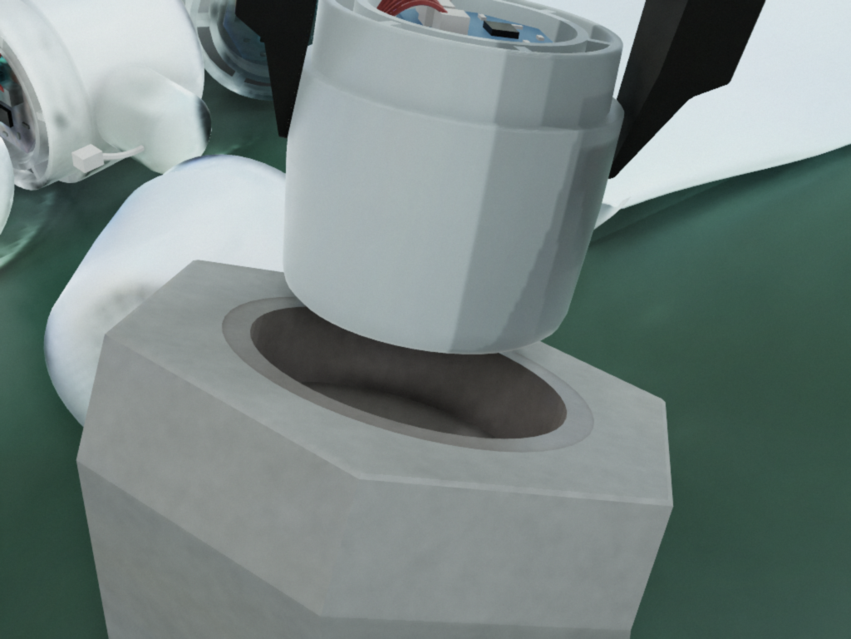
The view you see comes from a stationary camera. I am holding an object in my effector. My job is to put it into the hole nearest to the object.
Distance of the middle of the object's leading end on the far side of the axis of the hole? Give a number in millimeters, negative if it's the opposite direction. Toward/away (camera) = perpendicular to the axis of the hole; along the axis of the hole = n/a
+23.1
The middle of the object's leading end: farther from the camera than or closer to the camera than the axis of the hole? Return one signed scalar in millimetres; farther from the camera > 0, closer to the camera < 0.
+23.1
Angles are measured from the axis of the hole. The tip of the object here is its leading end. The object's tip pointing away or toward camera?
away
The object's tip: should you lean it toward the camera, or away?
toward
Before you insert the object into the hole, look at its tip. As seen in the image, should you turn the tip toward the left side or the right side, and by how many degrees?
The left side, 6 degrees
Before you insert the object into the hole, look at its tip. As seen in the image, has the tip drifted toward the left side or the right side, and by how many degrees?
The right side, 6 degrees
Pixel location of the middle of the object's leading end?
(422,303)
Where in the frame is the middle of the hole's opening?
(409,367)
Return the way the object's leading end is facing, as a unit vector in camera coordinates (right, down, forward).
[-0.16, 0.92, 0.36]
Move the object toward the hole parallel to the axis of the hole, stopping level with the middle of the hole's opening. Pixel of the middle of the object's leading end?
(414,330)
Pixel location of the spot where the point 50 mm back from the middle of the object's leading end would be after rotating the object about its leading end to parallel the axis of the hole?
(494,47)
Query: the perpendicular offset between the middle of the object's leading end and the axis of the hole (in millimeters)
23.1 mm
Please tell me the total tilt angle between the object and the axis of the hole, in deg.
8°
